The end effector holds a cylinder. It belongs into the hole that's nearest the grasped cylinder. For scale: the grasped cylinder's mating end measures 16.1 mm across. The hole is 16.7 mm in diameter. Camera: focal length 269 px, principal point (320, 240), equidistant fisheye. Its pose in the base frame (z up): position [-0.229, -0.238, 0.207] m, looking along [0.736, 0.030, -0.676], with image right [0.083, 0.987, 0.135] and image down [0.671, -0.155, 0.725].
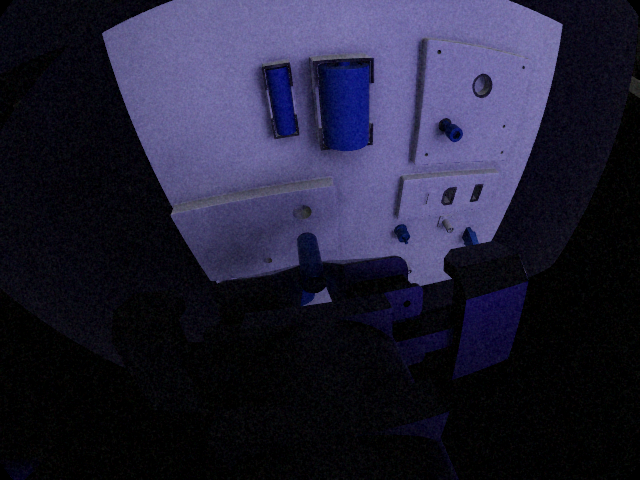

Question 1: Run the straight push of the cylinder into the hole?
No. Tilt the cylinder's tail end 11° to the far side, pivoting on its leading end. Shift the cylinder 0.001 m left and 0.002 m to the far side. Then guide it straight in.
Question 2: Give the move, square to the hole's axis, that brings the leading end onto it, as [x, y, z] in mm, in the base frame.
[2.2, -0.8, 0.0]
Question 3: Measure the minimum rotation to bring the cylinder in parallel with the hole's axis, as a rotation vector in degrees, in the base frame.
[1, 11, 0]
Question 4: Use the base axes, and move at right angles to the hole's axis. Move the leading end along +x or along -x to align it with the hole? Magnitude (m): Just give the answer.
0.002 m +x
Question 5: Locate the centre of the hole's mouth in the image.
(302, 212)
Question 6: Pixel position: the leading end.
(306, 240)
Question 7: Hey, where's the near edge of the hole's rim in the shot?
(301, 205)
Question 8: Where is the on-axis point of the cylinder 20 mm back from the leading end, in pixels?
(309, 256)
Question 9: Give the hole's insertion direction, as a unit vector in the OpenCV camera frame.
[-0.13, -0.72, 0.68]
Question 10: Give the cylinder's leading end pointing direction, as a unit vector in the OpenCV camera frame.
[-0.13, -0.58, 0.80]
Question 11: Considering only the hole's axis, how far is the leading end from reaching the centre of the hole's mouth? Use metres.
0.036 m
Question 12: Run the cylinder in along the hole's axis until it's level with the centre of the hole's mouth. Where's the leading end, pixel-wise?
(302, 210)
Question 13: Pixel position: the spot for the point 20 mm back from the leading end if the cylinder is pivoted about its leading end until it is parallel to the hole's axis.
(309, 260)
